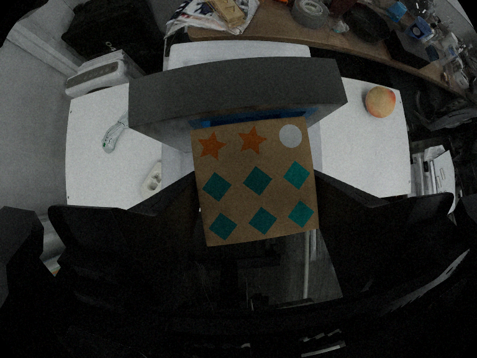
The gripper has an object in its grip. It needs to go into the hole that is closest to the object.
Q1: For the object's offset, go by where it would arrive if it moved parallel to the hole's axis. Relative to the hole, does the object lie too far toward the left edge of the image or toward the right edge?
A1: It lies too far toward the left edge.
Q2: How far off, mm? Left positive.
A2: 3.7 mm
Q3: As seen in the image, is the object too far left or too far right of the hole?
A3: Too far left
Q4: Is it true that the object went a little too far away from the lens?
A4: No
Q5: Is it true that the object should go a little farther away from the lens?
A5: Yes
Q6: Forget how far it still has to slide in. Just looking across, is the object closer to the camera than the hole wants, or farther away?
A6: closer
